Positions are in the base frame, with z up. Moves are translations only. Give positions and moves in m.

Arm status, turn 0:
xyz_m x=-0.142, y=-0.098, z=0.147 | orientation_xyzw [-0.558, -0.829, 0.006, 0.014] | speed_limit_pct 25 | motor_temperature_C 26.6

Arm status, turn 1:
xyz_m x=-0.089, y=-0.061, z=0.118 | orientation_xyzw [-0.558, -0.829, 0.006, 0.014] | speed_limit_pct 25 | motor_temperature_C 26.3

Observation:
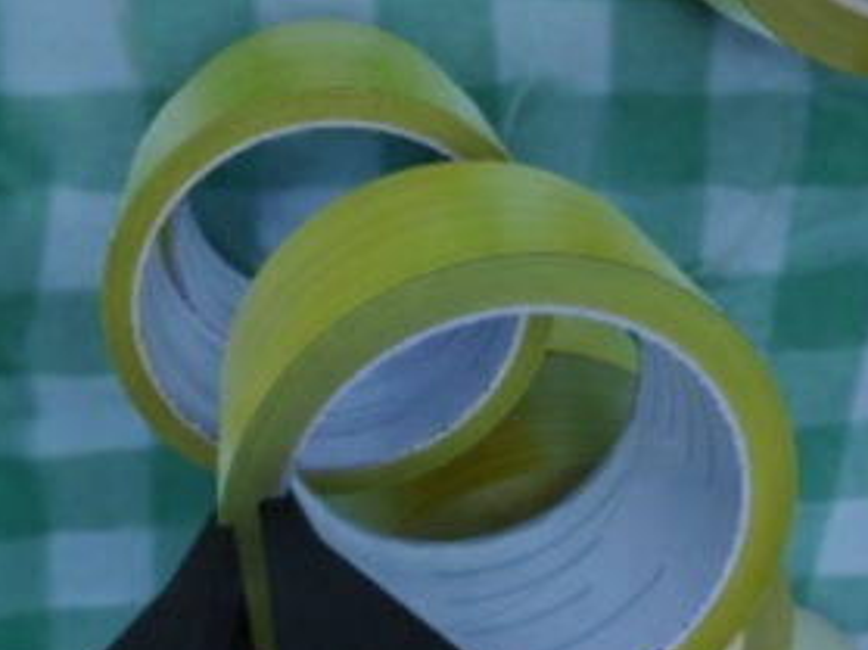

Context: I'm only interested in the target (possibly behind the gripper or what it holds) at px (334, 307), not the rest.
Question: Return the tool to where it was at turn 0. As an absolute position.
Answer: x=-0.142, y=-0.098, z=0.147

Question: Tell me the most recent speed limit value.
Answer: 25%

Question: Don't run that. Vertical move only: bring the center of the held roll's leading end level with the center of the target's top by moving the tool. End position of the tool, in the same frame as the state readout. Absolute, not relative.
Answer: x=-0.089, y=-0.061, z=0.110
